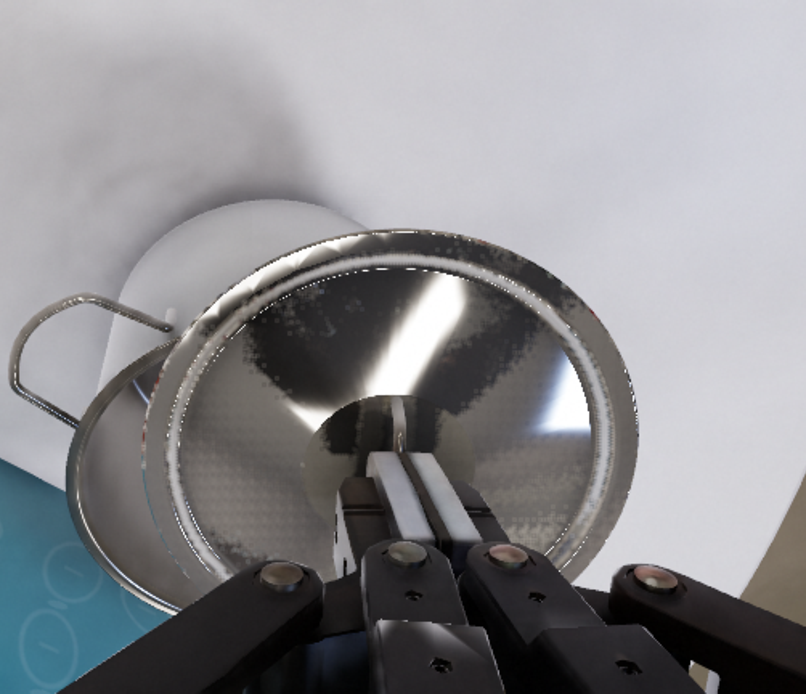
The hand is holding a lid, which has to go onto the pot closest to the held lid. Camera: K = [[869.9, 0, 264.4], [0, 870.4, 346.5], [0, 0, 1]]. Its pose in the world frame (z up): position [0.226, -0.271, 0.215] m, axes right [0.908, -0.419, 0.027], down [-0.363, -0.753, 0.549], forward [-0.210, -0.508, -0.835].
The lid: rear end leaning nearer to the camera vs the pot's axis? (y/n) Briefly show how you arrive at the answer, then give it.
If it were straight, the lid would be seen about 42° from end-on
It's seen about 31° from end-on
Its rear end leans 42 - 31 = 11° nearer to the camera, so its leading end points further from the camera
Final answer: yes
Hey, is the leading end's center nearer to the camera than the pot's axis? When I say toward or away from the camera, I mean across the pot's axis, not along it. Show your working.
Leading end at (385, 459), pot at (278, 496)
Gap along the axis ≈ 11.1 mm
Pushed straight on, it lands at (378, 426)
Its miss has a component of 58.0 px nearer to the camera
Scale that way ≈ 3.41 px/mm
Offset = 58.0 / 3.41 = 17.0 mm
Final answer: yes
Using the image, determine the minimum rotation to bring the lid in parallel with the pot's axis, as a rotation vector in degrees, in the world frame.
[10, -2, 0]
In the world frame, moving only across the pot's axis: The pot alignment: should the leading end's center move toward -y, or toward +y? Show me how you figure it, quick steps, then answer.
Move to the right ≈ -24.2 mm, along [0.96, -0.29, 0.00]
Move further from the camera ≈ 17.0 mm, along [-0.29, -0.96, 0.00]
y: -24.2 × -0.29 + 17.0 × -0.96 = -9.3 mm
Final answer: -y
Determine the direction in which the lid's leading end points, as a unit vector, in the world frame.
[-0.04, -0.18, -0.98]
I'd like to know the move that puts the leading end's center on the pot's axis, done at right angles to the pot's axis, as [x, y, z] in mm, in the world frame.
[-28.0, -9.3, 0.0]
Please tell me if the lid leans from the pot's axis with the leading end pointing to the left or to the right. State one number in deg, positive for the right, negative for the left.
1
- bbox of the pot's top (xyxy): [65, 316, 489, 634]
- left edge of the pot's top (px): (70, 522)
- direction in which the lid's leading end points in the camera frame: [0.02, -0.39, 0.92]
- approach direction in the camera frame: [-0.03, -0.55, 0.84]
